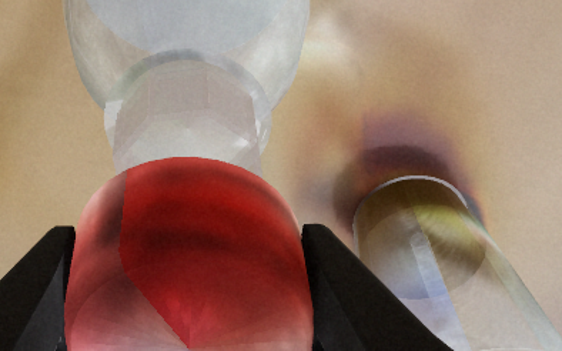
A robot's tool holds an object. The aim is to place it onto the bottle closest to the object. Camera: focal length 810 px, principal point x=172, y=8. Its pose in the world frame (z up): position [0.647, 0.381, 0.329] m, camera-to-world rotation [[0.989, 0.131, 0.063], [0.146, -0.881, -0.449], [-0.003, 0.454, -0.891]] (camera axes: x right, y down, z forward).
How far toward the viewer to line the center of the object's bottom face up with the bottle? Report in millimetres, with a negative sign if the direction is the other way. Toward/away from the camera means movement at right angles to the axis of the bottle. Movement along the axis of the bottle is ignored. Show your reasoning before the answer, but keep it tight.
Leading end at x=188, y=248, bottle at x=188, y=172
Gap along the axis ≈ 26.0 mm
Pushed straight on, it lands at x=186, y=138
Its miss has a component of 33.3 px toward the viewer
Scale that way ≈ 4.69 px/mm
Offset = 33.3 / 4.69 = 7.1 mm
Final answer: -7.1
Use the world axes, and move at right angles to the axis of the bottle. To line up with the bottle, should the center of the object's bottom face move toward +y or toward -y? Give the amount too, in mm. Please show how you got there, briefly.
Move to the right ≈ 0.2 mm, along [0.99, 0.17, 0.00]
Move away from the viewer ≈ 7.1 mm, along [0.17, -0.99, 0.00]
y: 0.2 × 0.17 + 7.1 × -0.99 = -7.0 mm
Final answer: -y, 7.0 mm
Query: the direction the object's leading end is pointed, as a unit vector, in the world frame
[0.00, 0.01, -1.00]
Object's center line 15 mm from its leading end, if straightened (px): x=190, y=334
